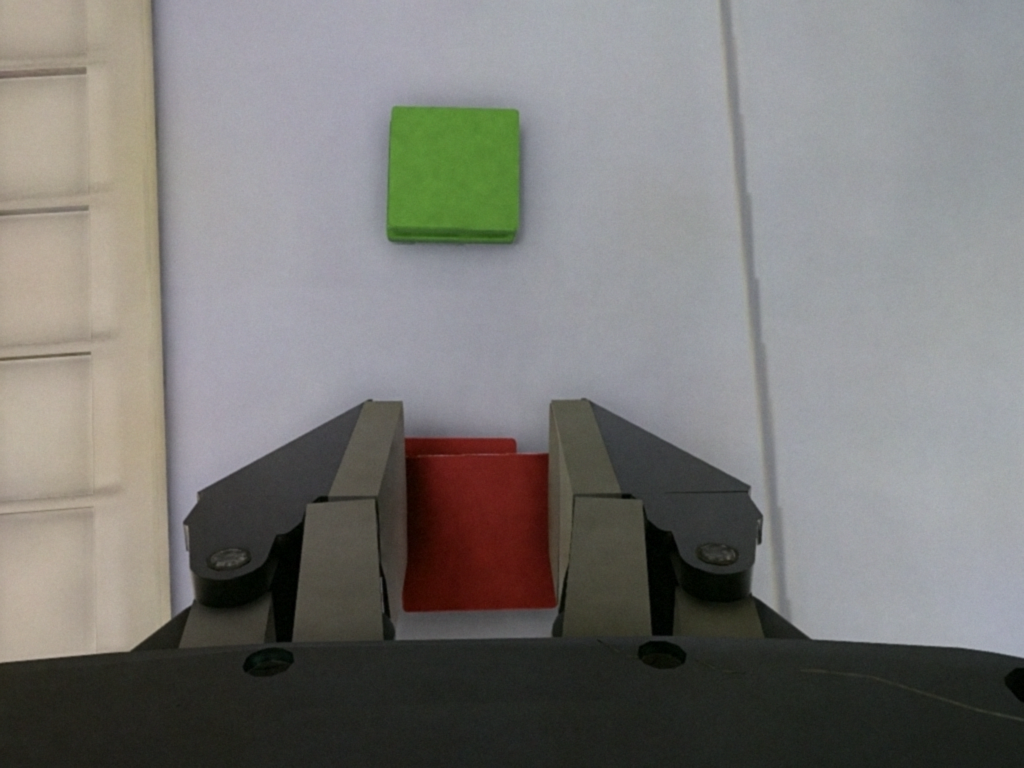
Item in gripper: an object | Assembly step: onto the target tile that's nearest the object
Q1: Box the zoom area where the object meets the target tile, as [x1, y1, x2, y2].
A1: [310, 410, 610, 710]
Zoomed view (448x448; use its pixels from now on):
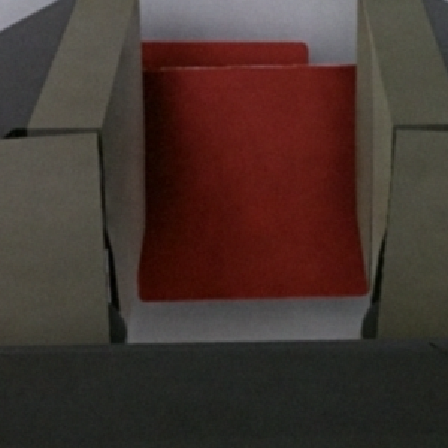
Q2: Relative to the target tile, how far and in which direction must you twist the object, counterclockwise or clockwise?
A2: Twist it 2° clockwise.
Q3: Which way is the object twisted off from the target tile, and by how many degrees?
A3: Counterclockwise, 2°
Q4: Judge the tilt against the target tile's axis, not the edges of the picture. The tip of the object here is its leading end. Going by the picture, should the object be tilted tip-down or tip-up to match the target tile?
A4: tip-down
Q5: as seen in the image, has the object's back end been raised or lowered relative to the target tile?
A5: it's been lowered.
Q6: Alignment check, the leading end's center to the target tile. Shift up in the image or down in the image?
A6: Up
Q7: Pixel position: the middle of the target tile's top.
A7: [207, 142]
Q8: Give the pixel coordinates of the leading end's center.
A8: [252, 180]
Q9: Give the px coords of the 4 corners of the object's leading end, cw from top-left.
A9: [136, 68], [362, 63], [367, 291], [140, 297]
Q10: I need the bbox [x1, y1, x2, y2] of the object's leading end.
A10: [136, 63, 367, 297]
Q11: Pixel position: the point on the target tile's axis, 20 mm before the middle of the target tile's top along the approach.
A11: [201, 134]
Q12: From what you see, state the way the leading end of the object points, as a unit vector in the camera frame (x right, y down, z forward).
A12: [-0.03, 0.05, 1.00]
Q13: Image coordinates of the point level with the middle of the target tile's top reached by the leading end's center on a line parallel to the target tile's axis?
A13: [251, 181]
